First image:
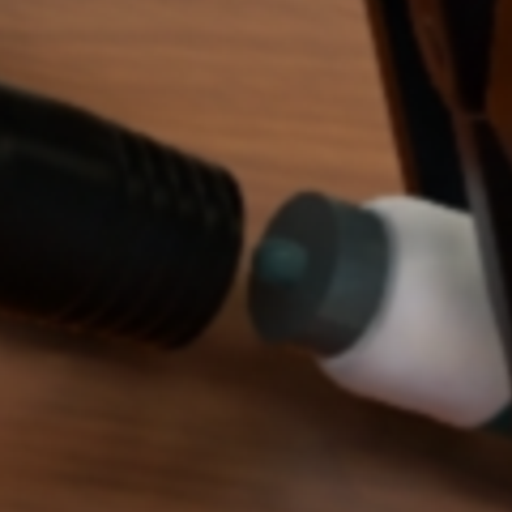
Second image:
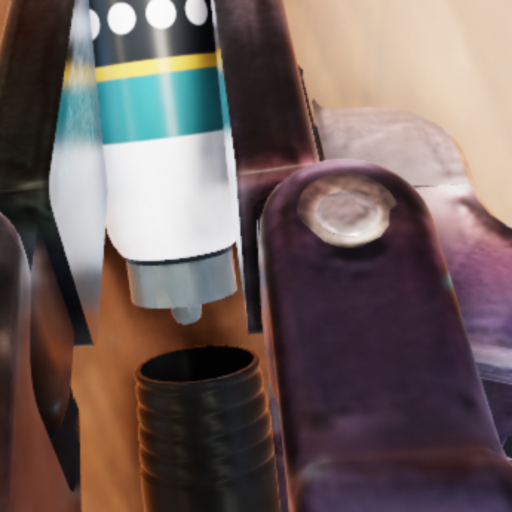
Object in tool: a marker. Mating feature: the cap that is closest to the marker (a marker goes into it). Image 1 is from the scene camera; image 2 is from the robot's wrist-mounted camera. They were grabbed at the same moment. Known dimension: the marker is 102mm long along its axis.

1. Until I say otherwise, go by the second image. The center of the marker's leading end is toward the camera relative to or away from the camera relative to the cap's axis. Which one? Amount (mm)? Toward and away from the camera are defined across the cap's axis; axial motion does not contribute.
toward, 1.8 mm
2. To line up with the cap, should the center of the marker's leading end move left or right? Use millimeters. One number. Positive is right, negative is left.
0.4
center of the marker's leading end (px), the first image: (254, 255)
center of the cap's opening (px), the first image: (189, 258)
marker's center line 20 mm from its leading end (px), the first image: (456, 317)
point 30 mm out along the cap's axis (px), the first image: (492, 355)
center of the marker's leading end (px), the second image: (188, 324)
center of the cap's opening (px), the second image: (196, 363)
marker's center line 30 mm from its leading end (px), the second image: (155, 74)
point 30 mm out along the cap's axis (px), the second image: (166, 120)
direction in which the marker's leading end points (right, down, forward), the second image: [0.13, 0.99, 0.11]
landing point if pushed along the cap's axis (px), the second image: (194, 367)
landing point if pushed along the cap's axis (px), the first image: (198, 237)
